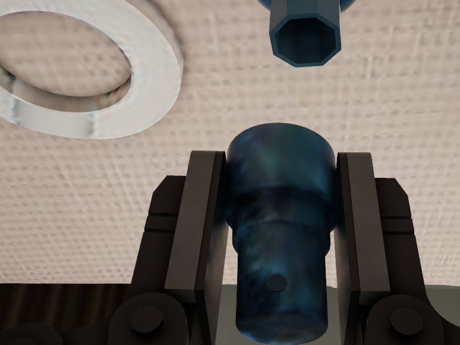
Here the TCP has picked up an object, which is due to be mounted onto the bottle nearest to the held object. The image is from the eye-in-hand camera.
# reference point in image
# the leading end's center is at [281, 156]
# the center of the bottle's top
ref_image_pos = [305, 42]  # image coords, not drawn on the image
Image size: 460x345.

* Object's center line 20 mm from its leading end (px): [279, 230]
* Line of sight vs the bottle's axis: 43 degrees
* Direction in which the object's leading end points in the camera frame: [0.01, -0.79, 0.61]
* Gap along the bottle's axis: 34.0 mm
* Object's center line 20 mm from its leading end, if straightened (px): [279, 233]
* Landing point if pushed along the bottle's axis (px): [284, 50]

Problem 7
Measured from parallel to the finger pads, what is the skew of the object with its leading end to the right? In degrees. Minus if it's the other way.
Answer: 0

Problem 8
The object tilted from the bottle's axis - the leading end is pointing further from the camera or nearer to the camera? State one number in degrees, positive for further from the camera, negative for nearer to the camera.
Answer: 3

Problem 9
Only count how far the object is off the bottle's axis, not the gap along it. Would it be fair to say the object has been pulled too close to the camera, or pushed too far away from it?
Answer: pushed

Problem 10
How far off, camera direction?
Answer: 3.0 mm too far from the camera.
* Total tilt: 3 degrees
